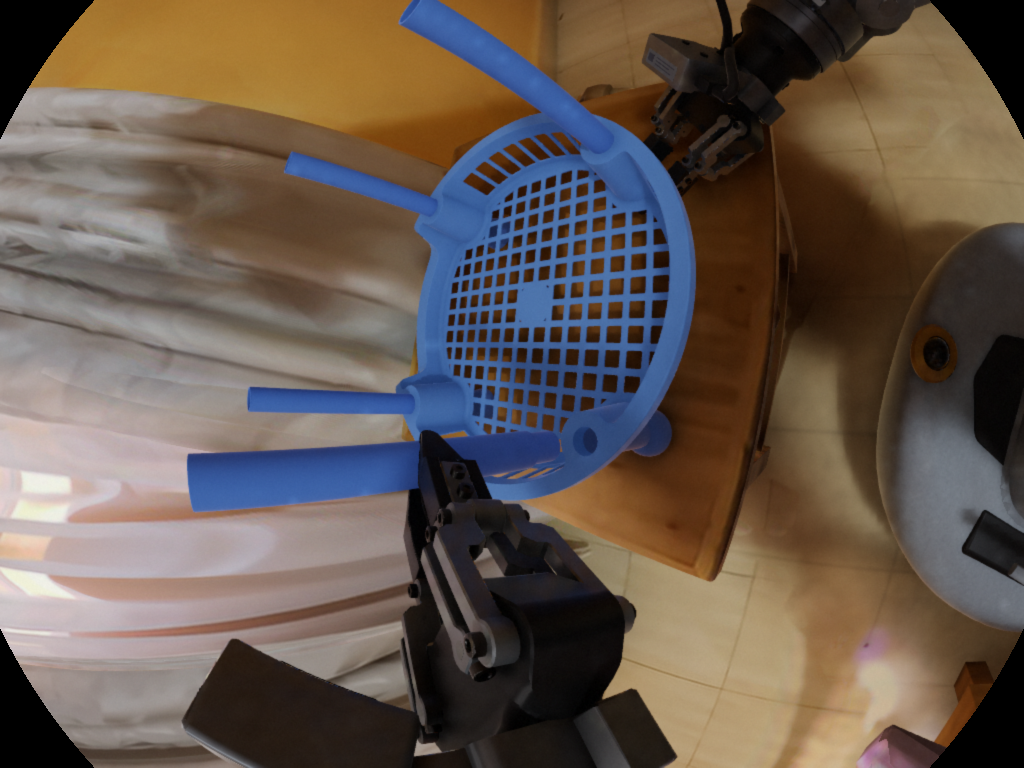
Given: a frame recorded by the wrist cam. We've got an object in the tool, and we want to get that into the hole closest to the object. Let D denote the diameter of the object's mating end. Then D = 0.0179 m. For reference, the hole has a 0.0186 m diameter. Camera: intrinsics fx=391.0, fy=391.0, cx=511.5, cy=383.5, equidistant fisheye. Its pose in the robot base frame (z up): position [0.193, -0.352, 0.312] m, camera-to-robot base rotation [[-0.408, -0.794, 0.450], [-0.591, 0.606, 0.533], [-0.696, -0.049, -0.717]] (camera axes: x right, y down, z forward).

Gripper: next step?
Tilt the object's back end 4 degrees to the near side, pivoting on its leading end. Move the object 5 mm to the near side. Then guide it straight in.

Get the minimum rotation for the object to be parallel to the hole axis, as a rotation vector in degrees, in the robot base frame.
[4, 0, 0]

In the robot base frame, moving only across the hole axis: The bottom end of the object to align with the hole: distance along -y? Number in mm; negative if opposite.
5

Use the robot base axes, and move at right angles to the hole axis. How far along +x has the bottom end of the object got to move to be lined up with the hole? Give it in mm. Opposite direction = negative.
-2

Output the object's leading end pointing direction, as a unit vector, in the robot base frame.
[-0.01, -0.08, -1.00]
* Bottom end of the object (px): (549, 445)
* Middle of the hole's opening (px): (584, 441)
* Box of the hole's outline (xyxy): [573, 426, 597, 455]
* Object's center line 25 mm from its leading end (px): (518, 450)
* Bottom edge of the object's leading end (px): (551, 461)
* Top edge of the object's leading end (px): (547, 430)
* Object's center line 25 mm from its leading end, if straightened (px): (520, 449)
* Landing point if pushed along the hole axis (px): (578, 442)
